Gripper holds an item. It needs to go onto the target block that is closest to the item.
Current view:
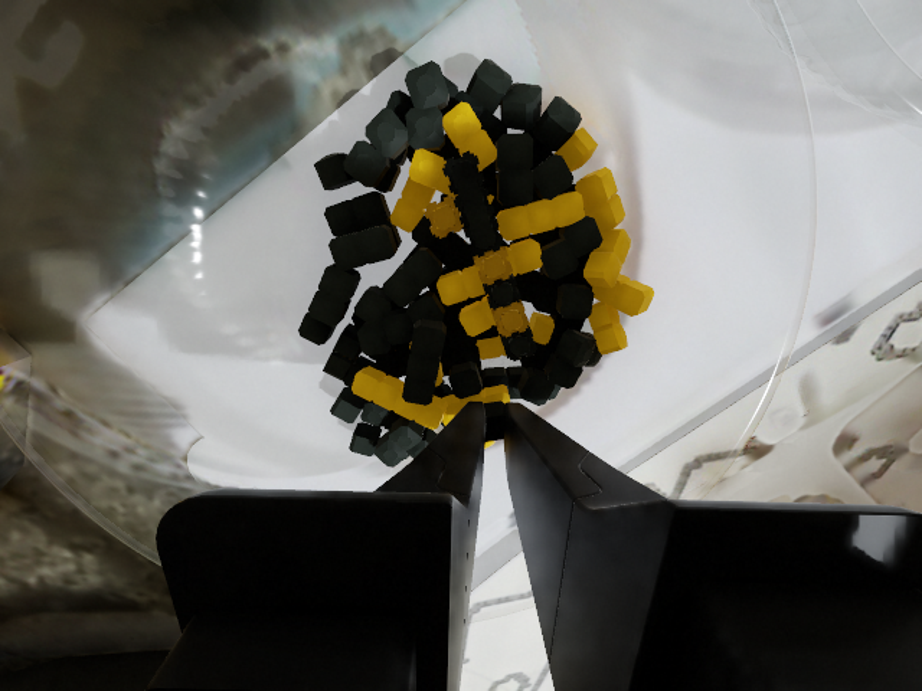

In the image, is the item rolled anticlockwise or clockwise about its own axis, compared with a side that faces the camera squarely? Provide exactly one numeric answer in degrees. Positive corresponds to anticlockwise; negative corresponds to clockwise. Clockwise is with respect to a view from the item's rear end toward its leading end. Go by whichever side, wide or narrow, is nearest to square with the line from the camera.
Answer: 4

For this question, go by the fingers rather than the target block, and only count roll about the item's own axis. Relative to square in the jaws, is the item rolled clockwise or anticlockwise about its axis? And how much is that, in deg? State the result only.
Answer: anticlockwise, 12 deg

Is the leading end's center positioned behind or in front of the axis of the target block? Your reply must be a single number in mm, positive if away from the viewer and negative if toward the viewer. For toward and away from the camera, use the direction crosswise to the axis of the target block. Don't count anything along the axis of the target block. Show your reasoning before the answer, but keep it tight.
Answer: Leading end at (492,414), target block at (476,411)
Gap along the axis ≈ 3.3 mm
Pushed straight on, it lands at (491,408)
Its miss has a component of 1.4 px toward the viewer
Scale that way ≈ 2.97 px/mm
Offset = 1.4 / 2.97 = 0.5 mm
So: -0.5
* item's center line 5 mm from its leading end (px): (493,425)
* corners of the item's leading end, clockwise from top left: (475,404), (505,400), (509,423), (480,427)
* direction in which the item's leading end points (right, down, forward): [0.01, -0.48, 0.88]
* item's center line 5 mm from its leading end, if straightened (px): (494,423)
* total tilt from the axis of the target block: 8 deg
